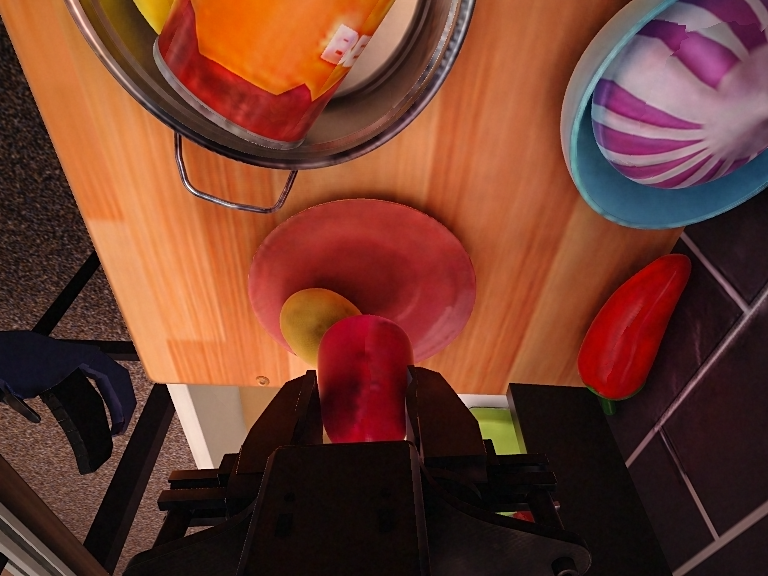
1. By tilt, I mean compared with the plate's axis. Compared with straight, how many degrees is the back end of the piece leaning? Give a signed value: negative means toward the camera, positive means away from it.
-2°
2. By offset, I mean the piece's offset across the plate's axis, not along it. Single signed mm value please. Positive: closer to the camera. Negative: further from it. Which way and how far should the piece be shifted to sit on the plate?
4.1
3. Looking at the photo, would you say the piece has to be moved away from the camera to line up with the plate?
No
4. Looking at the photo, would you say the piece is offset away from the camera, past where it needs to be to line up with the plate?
Yes
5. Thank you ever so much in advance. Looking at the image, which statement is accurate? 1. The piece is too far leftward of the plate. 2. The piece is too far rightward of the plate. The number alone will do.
2
